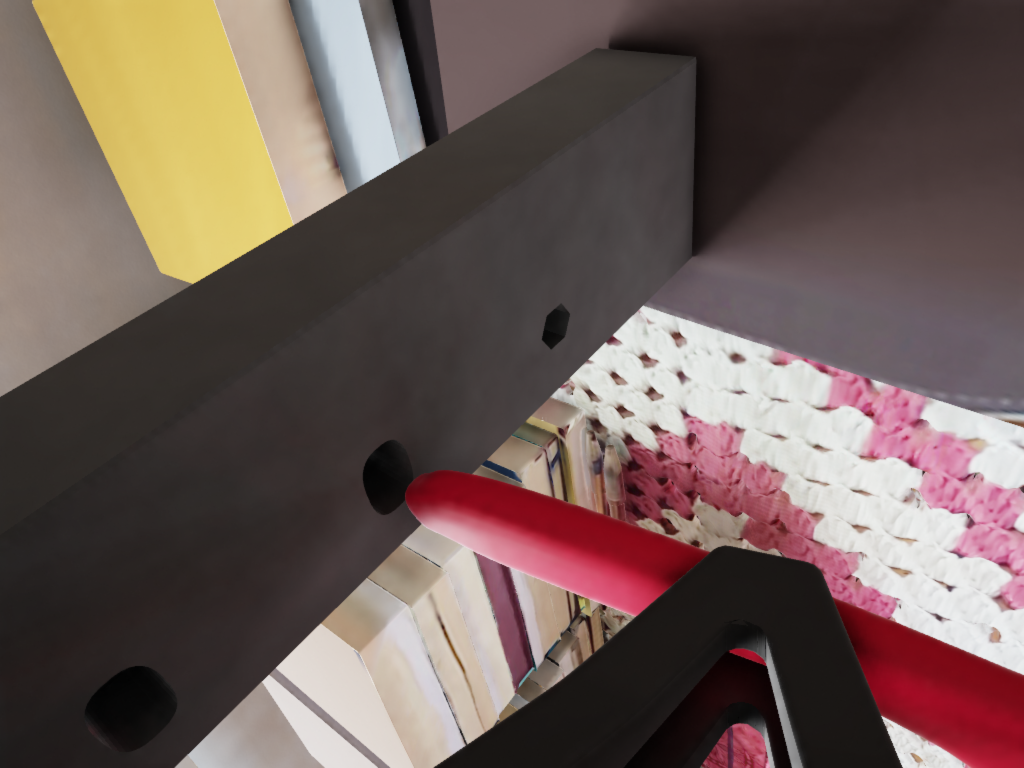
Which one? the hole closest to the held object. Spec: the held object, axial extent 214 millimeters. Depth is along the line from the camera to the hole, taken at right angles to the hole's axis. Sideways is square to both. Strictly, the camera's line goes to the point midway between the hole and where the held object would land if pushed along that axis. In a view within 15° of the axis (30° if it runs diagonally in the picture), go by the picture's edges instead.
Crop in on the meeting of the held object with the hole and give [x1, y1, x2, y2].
[210, 348, 630, 768]
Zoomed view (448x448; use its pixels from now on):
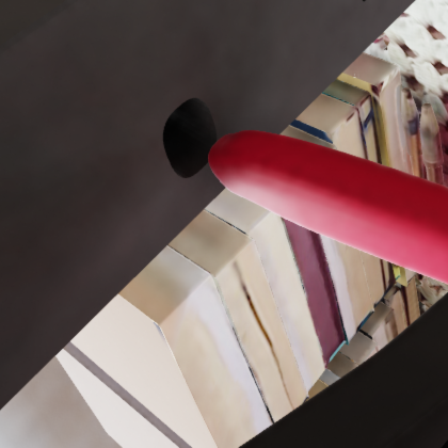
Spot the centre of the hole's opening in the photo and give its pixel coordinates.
(191, 138)
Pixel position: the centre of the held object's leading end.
(216, 151)
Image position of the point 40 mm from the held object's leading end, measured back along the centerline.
(400, 222)
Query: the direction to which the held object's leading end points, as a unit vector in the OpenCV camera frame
[-0.81, -0.20, 0.55]
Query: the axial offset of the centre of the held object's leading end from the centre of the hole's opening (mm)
4 mm
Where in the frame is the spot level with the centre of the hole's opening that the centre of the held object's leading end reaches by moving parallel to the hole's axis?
(201, 142)
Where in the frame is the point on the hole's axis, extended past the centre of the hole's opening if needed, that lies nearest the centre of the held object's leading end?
(205, 147)
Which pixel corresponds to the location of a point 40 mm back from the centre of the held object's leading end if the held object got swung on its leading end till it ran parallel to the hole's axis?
(391, 253)
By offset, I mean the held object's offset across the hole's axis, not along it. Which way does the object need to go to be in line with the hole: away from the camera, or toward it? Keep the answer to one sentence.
It needs to go toward the camera.
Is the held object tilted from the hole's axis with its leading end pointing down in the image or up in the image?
down
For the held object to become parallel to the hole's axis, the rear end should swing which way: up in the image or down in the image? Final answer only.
down
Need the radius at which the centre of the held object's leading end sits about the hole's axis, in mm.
4 mm
